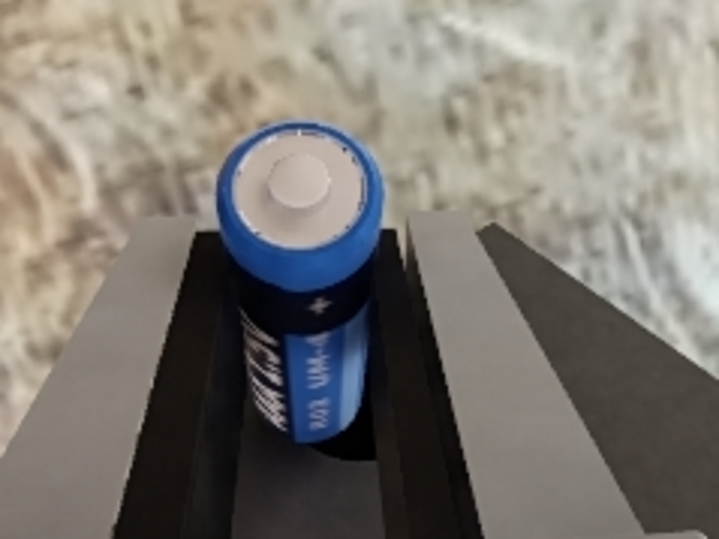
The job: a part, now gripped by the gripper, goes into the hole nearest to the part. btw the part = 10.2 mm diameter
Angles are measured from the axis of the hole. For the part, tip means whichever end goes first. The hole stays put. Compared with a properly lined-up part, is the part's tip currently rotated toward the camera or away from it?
The tip is rotated 26.0° away from the camera.
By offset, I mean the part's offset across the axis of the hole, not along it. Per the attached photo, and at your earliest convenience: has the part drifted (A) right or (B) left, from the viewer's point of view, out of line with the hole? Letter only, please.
B
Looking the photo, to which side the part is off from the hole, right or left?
Left
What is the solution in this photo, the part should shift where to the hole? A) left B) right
B
